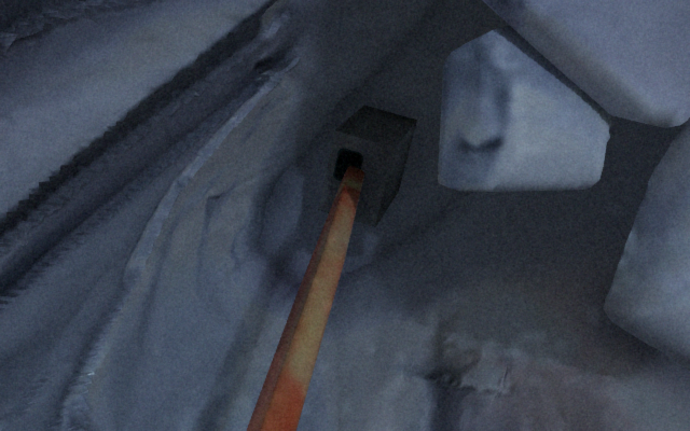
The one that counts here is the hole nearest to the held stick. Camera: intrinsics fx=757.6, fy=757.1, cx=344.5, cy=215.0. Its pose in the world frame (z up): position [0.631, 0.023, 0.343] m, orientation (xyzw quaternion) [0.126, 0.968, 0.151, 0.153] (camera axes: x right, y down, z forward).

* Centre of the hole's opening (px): (348, 166)
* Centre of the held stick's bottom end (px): (354, 173)
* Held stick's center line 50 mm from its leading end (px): (336, 228)
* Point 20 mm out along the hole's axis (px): (334, 181)
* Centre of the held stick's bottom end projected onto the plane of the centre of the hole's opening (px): (357, 170)
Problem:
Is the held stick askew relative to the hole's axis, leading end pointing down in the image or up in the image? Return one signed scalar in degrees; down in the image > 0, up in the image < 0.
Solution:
-4
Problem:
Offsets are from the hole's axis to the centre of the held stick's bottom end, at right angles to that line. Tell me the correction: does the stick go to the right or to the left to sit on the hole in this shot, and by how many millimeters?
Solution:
To the left, 3.5 millimeters
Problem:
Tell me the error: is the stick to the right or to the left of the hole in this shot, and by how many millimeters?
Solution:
To the right, 3.5 millimeters
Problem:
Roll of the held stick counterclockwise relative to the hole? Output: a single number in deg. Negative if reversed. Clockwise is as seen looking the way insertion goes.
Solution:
-17
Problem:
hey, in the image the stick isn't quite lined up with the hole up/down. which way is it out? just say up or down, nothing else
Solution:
down
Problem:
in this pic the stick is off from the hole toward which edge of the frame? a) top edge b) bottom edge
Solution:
b
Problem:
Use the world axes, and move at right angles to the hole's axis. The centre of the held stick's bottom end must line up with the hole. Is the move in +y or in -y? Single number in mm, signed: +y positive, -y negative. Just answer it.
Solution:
-2.4
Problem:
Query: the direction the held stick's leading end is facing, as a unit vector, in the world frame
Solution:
[0.11, -0.10, -0.99]
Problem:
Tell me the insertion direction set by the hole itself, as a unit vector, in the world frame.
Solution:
[0.00, 0.00, -1.00]
